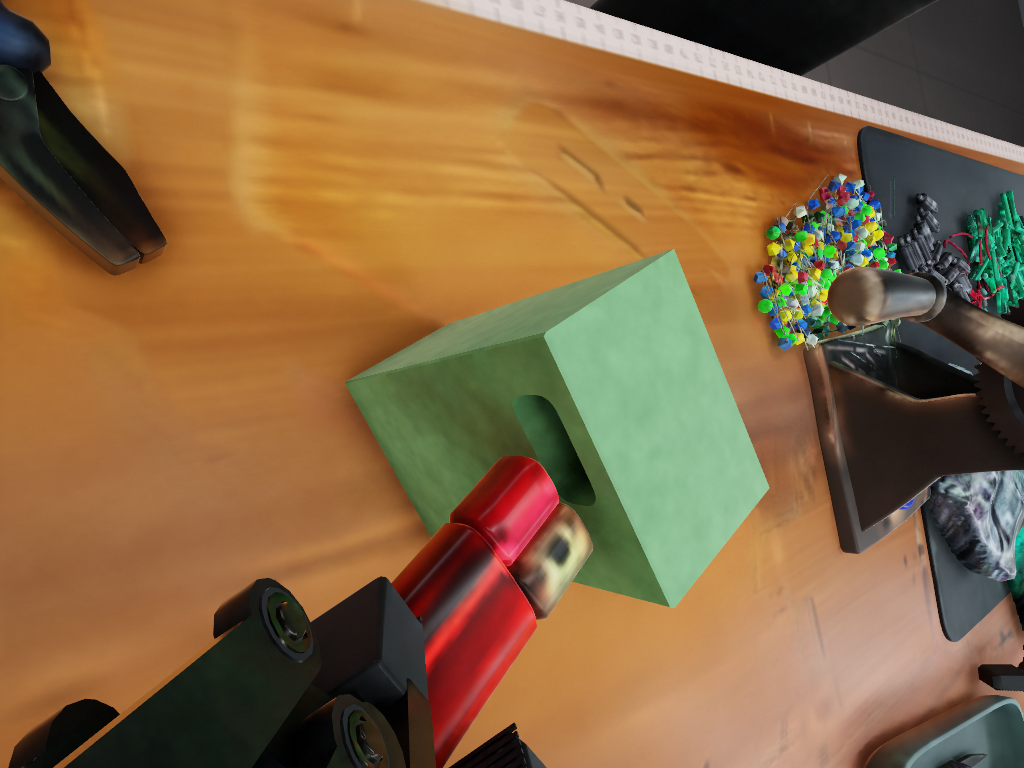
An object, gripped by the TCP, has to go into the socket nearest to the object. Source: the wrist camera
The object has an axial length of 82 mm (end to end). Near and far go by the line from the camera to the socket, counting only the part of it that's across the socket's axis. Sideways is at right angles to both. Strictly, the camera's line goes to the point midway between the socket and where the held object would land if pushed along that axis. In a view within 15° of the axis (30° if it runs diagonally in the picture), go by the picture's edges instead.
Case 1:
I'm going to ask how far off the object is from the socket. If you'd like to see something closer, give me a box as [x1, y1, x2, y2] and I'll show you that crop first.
[260, 310, 690, 740]
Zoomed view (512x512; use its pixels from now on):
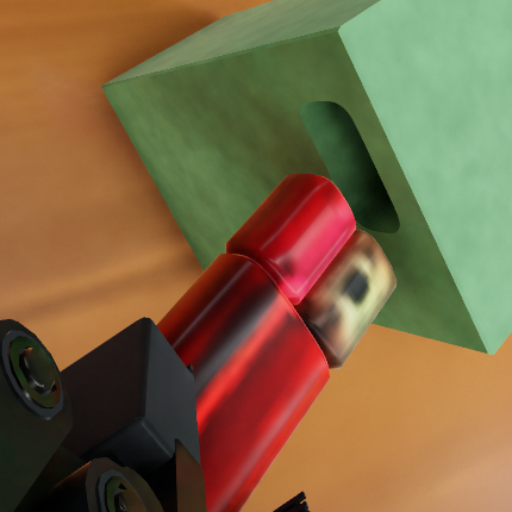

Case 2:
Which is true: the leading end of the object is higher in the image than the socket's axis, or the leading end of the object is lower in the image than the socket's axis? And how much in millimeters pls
lower, 6 mm

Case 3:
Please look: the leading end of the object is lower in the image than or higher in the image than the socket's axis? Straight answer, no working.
lower

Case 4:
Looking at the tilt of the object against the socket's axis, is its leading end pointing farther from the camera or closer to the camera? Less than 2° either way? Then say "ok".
ok

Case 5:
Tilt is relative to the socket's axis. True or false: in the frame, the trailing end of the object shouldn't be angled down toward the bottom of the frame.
True

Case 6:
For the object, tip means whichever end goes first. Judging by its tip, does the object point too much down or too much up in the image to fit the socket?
up
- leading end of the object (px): (347,225)
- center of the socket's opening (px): (350,168)
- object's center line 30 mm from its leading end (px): (208,405)
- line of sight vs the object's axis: 59.4°
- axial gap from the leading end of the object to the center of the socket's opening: 5 mm
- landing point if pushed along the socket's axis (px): (372,203)
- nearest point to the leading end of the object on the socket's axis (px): (324,189)
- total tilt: 9.1°
